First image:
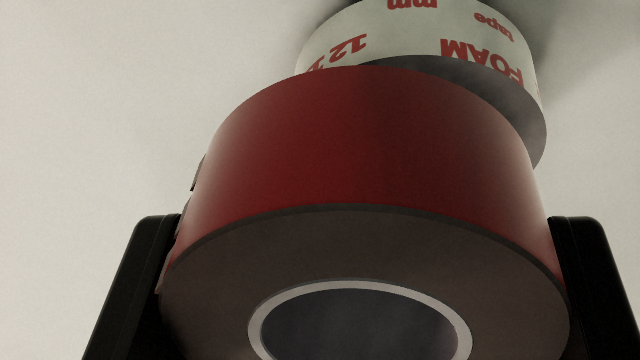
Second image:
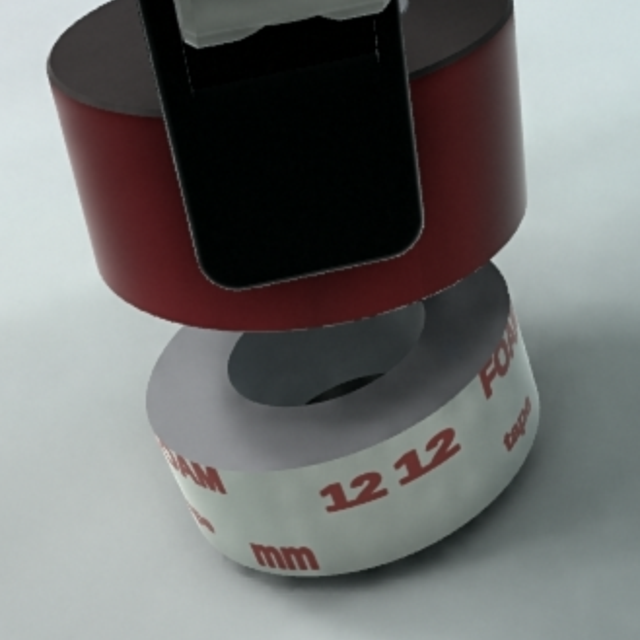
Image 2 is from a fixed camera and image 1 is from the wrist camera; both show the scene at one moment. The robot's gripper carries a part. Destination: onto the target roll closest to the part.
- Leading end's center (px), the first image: (361, 201)
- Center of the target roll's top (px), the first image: (410, 152)
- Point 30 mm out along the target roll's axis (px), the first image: (413, 309)
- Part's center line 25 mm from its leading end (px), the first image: (356, 340)
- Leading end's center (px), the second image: (312, 210)
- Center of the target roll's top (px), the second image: (325, 338)
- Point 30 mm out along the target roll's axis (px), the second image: (244, 122)
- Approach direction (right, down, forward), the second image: [0.28, 0.86, 0.44]
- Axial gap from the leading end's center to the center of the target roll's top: 12.9 mm
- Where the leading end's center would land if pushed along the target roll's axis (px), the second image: (343, 295)
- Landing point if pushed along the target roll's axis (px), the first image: (364, 140)

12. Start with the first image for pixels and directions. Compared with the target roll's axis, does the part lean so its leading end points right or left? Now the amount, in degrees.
Left, 1°

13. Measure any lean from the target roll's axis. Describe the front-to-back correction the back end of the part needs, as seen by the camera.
Leaning away from the camera

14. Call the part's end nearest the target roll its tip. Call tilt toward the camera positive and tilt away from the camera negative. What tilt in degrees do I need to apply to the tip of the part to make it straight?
+9°

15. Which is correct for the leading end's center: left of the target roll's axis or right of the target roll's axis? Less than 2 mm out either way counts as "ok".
Left

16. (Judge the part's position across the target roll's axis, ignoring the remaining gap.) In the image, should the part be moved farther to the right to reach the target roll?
Yes

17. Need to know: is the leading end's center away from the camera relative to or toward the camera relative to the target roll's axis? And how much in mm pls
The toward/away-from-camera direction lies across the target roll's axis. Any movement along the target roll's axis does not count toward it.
Toward, 3.2 mm

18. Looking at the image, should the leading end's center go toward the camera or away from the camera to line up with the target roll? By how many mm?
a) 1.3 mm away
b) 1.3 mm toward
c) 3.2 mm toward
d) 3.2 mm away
d

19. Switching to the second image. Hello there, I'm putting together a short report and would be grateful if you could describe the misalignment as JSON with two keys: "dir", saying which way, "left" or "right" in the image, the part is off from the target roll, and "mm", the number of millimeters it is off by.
{"dir": "right", "mm": 3.9}
